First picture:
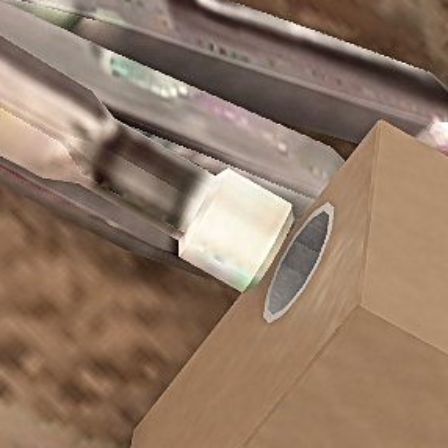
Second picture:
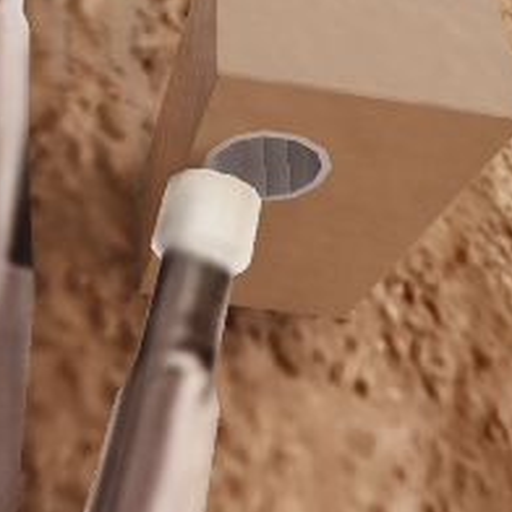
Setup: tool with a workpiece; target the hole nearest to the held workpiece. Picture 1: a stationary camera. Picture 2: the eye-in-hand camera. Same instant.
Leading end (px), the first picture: [274, 252]
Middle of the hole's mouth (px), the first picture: [298, 262]
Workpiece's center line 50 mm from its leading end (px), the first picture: [52, 126]
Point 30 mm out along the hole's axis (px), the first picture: [166, 190]
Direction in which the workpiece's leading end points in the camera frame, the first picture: [0.87, 0.49, 0.08]
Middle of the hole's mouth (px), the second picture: [265, 168]
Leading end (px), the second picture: [214, 188]
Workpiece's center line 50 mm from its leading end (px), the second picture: [162, 420]
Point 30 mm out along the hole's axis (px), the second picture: [271, 299]
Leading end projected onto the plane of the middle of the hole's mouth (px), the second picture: [214, 179]
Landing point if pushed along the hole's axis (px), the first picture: [283, 257]

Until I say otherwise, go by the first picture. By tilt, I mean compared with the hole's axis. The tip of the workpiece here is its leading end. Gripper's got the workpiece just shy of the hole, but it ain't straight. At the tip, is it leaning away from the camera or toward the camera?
Toward

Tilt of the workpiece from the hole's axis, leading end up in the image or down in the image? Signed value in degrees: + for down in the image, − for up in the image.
1

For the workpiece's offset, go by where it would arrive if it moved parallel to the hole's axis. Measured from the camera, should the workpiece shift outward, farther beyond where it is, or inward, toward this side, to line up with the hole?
Inward

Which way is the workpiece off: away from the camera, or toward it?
away
